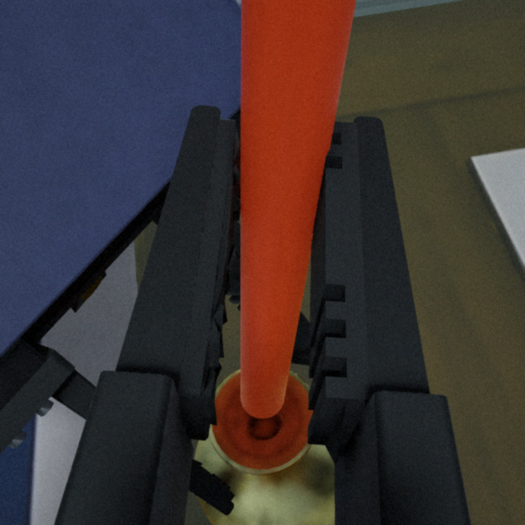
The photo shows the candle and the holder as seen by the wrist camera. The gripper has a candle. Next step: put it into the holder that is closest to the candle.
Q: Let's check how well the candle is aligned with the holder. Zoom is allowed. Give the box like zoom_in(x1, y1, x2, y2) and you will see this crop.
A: zoom_in(150, 275, 400, 525)
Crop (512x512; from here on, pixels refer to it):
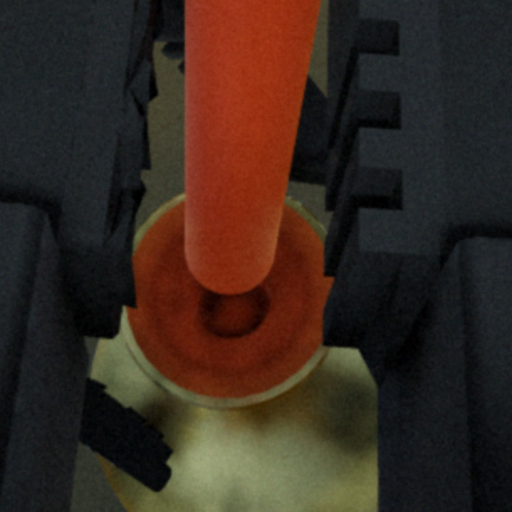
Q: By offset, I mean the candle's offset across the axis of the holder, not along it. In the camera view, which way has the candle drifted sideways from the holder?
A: To the right
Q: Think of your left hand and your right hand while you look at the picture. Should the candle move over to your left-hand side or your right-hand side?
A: It should move over to the left-hand side.
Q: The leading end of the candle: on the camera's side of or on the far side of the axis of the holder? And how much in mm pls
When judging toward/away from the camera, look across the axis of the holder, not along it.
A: camera's side, 3.7 mm
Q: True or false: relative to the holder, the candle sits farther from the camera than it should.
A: False
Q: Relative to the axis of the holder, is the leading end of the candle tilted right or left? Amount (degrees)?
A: left, 6°
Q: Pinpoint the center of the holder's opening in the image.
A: (229, 288)
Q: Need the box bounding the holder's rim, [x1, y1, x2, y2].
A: [129, 192, 330, 393]
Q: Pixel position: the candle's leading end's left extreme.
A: (185, 261)
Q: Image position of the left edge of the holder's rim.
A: (129, 311)
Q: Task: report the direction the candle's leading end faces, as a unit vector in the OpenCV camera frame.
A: [-0.03, 0.55, 0.83]
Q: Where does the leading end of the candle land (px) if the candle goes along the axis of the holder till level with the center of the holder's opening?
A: (241, 310)
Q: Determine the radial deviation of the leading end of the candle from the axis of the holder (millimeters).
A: 3.8 mm
